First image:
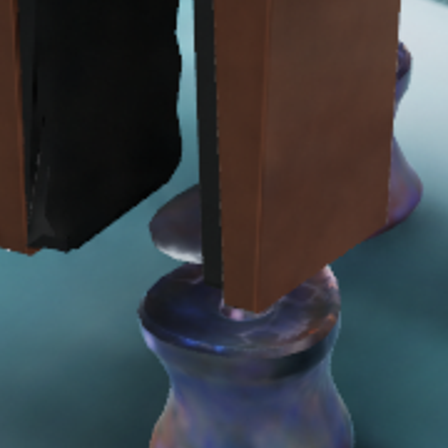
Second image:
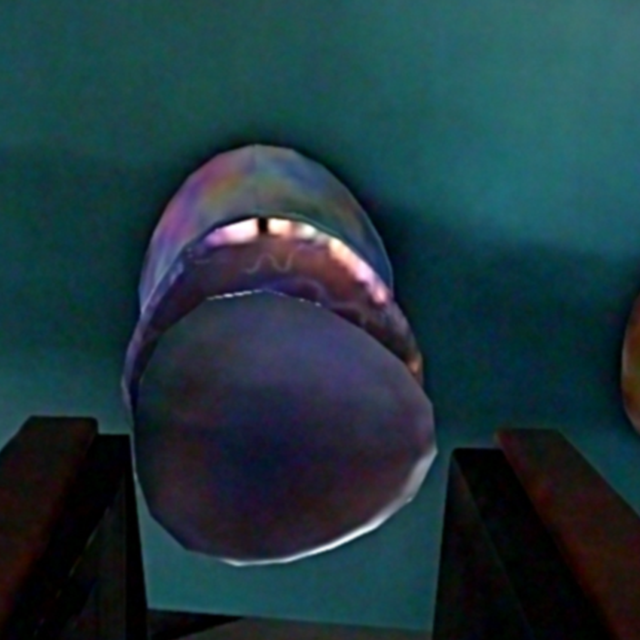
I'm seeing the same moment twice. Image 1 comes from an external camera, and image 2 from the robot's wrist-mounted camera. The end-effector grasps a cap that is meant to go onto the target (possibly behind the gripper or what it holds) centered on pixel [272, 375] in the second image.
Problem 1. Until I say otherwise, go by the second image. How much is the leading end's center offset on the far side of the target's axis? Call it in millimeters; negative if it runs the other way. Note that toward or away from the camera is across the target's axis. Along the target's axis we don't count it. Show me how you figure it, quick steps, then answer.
The second image: leading end at [277, 431], target at [272, 375]
The first image: leading end at [241, 224], target at [244, 296]
Let g be the gap along the axis, d the offset away from the second image's camera, and s the offset to the right in the second image
s ≈ 0.1 mm
In the second image it looks 3.8 mm out along the axis: 0.47 g + 0.89 d = 3.8
In the first image it looks 8.1 mm out along the axis: 0.83 g - 0.48 d - 0.28 s = 8.1
Solving: g = 9.4 mm, d = -0.7 mm
Answer: -0.7
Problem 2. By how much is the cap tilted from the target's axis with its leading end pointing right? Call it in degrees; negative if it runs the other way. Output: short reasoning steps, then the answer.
Leading end at [277, 431]
10 mm back along its center line: [279, 513]
If it were straight, that would be at [284, 522]
The difference has a component of 4.0 px left
At about 17.54 px/mm, that's 4.0 / 17.54 = 0.2 mm
Its back end leans asin(0.2 / 10) = 1° that way, so its leading end points right
Answer: 1
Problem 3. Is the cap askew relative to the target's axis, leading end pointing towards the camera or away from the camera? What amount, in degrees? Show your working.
Leading end at [277, 431]
10 mm back along its center line: [279, 513]
If it were straight, that would be at [284, 522]
The difference has a component of 8.3 px towards the camera
At about 14.31 px/mm, that's 8.3 / 14.31 = 0.6 mm
Its back end leans asin(0.6 / 10) = 3° that way, so its leading end points away from the camera
Answer: 3° away
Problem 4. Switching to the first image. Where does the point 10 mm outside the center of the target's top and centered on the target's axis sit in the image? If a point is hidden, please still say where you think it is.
[237, 222]
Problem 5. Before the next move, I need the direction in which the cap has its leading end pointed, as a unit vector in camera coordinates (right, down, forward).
[0.02, 0.85, 0.53]
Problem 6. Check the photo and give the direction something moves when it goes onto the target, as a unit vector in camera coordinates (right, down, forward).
[0.02, 0.82, 0.58]
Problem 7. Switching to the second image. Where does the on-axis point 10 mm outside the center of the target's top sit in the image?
[277, 445]
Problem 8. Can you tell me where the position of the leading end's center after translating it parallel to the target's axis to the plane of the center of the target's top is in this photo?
[272, 367]
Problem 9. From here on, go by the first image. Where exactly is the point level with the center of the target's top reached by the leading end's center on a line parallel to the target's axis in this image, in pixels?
[247, 293]
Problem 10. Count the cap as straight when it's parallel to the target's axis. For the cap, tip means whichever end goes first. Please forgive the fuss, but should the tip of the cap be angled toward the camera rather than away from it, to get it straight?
No
